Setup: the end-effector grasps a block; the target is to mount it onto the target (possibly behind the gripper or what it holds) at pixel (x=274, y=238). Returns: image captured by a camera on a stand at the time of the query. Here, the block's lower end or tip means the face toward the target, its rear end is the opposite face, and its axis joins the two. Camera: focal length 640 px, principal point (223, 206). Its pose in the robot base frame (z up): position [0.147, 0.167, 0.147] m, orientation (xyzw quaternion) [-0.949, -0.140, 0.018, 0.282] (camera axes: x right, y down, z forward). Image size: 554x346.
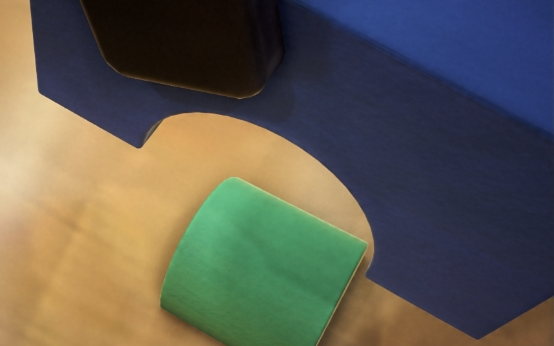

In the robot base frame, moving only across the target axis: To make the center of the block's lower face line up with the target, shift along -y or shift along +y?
+y

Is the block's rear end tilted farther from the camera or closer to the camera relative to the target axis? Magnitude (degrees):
Closer, 1°

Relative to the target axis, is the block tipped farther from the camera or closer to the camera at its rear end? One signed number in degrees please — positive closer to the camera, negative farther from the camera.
1

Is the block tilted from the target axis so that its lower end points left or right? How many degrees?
Left, 9°

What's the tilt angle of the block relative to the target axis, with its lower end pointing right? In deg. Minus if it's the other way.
-9

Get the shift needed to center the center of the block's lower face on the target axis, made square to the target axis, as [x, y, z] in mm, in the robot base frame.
[-0.1, 1.9, 0.0]

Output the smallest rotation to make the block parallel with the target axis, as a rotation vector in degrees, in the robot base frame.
[-1, -9, 0]

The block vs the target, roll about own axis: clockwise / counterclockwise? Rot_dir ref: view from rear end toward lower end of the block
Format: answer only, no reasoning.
Counterclockwise

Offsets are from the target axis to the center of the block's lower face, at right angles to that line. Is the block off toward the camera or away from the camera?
toward the camera

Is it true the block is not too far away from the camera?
Yes

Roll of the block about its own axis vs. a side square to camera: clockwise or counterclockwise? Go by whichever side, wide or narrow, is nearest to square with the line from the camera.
Clockwise

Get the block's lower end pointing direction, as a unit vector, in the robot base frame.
[-0.15, 0.01, -0.99]
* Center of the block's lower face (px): (298, 132)
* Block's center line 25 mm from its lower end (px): (354, 18)
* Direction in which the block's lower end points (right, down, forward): [-0.19, 0.49, 0.85]
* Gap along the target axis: 37.6 mm
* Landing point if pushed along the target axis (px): (273, 245)
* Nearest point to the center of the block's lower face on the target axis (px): (300, 123)
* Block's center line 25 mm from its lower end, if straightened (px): (326, 8)
